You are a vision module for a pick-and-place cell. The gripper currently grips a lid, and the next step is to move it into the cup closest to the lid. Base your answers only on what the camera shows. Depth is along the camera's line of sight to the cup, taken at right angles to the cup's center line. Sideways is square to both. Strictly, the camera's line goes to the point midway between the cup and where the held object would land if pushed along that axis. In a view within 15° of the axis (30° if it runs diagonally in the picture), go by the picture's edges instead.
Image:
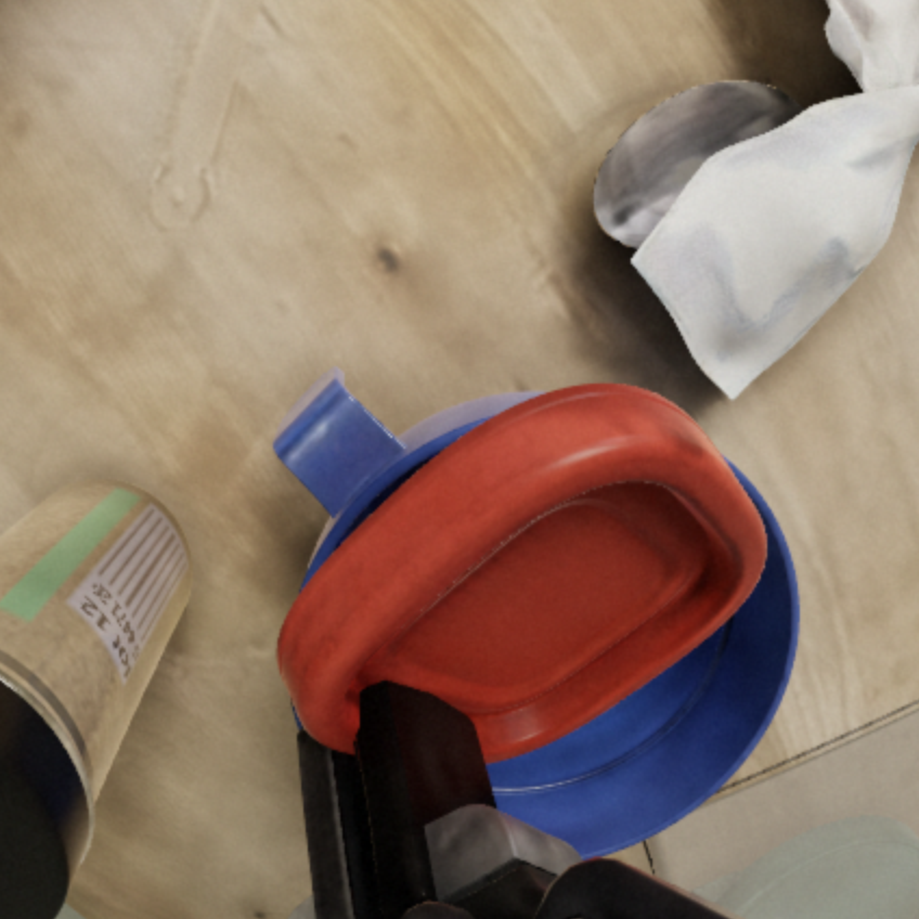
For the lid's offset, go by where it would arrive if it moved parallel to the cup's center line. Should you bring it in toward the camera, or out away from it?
Out away from it
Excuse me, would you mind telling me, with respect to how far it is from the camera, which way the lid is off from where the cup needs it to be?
Too near the camera
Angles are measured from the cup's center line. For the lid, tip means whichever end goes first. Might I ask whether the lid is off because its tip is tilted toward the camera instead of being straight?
Yes
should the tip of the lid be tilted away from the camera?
yes
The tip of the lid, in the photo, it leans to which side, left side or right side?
left
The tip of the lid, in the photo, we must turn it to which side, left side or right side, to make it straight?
right
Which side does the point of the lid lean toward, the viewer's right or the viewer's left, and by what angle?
The viewer's left, 3.4°
